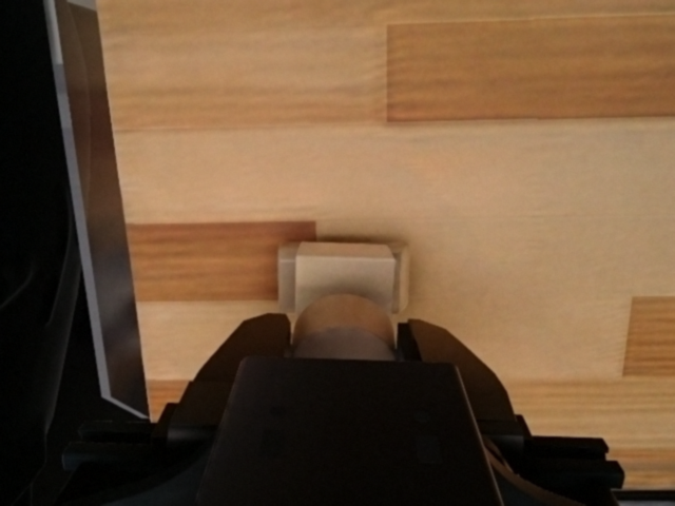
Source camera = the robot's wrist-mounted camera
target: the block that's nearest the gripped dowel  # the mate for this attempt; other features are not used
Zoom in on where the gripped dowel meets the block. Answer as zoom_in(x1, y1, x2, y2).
zoom_in(250, 200, 460, 410)
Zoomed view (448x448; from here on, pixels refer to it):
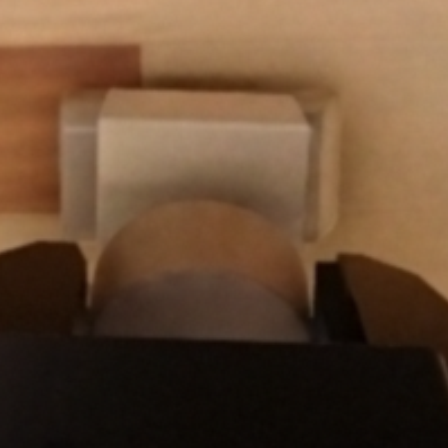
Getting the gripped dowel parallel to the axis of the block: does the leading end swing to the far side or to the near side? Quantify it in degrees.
12° to the far side
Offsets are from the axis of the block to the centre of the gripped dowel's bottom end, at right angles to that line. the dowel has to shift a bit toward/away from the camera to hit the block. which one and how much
toward, 2 mm
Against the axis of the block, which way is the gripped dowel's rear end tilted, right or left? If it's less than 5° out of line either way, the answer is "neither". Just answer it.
neither
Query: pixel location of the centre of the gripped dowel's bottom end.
(200, 288)
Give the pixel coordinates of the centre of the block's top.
(200, 222)
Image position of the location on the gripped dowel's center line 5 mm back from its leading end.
(199, 313)
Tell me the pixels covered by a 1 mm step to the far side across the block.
6.7
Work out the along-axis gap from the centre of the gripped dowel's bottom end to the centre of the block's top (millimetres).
17
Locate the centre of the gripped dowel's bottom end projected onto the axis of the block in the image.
(197, 272)
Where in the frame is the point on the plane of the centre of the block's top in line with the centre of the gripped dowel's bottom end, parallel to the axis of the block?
(202, 236)
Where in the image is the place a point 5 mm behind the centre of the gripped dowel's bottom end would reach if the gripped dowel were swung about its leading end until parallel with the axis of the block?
(199, 306)
